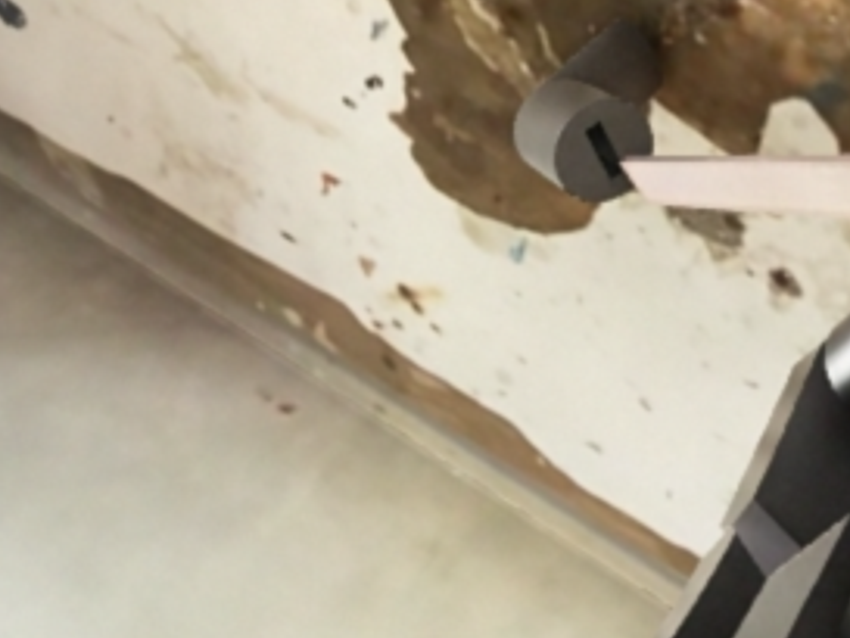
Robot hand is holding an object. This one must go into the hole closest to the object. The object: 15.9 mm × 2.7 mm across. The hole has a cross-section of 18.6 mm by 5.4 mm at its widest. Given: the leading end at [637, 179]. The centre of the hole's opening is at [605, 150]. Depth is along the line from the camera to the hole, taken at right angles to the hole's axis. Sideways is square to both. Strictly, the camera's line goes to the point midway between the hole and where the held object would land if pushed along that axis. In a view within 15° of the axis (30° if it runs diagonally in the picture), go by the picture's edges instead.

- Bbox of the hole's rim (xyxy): [584, 121, 625, 180]
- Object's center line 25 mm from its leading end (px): [670, 181]
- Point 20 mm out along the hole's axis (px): [626, 162]
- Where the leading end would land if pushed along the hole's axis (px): [619, 169]
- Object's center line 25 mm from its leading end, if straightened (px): [666, 197]
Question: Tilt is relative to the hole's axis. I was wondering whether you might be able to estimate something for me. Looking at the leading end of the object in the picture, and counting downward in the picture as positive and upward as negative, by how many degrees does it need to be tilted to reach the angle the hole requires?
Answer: -10°
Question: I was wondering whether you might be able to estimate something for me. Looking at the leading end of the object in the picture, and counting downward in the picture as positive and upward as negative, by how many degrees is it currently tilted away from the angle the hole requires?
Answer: +10°
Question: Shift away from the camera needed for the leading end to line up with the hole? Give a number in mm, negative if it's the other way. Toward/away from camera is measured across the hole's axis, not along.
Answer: -7.4
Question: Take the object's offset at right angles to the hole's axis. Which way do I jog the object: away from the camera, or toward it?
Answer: toward
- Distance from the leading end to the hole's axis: 7.8 mm
